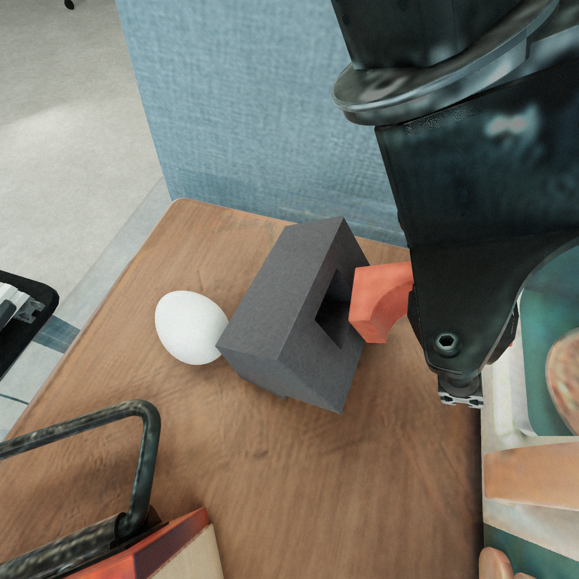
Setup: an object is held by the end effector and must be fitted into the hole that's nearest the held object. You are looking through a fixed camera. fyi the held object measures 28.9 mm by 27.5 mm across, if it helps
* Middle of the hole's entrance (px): [339, 309]
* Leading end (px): [360, 305]
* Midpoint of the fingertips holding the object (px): [462, 318]
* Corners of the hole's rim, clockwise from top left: [336, 267], [358, 301], [341, 350], [314, 319]
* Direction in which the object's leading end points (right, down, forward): [-0.84, 0.07, 0.54]
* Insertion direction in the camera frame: [-0.75, -0.01, 0.66]
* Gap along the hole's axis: 0.67 cm
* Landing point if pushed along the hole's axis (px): [348, 305]
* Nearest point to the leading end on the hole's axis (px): [351, 310]
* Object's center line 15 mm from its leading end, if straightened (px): [390, 307]
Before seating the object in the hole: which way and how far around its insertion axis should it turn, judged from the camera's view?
clockwise 8°
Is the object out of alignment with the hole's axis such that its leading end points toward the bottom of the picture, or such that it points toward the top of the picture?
Down
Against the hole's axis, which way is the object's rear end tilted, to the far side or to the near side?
Far side
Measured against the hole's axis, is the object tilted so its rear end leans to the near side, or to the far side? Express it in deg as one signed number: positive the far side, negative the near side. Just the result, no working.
8
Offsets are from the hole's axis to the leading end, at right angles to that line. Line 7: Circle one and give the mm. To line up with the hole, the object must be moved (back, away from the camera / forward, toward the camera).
Forward, toward the camera, 9.5 mm
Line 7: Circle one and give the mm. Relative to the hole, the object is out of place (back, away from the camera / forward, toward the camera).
Back, away from the camera, 9.5 mm
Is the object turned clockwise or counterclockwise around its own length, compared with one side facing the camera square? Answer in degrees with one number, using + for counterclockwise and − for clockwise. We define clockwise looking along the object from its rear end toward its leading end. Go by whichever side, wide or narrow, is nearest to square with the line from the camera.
-28
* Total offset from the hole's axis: 0.98 cm
